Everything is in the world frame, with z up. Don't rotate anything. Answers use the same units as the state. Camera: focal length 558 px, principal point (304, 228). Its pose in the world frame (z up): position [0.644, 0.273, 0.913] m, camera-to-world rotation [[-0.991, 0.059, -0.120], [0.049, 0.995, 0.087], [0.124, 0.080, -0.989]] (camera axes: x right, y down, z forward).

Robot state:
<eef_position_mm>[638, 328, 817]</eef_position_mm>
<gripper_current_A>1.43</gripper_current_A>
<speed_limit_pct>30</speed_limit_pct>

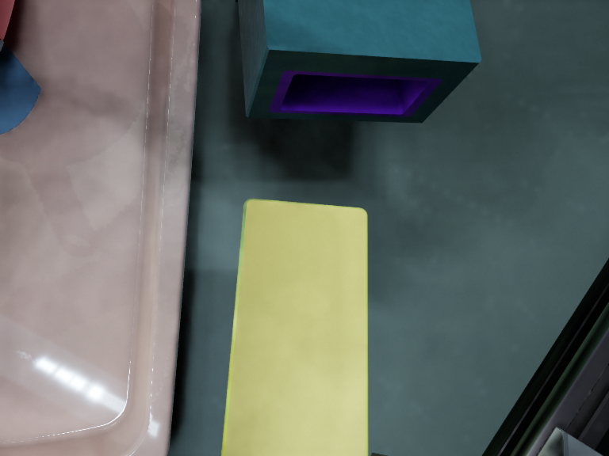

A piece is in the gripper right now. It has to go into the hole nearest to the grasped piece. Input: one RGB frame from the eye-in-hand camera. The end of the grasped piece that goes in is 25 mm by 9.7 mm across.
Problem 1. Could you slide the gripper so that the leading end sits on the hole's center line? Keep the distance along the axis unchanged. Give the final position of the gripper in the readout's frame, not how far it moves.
[625, 328, 818]
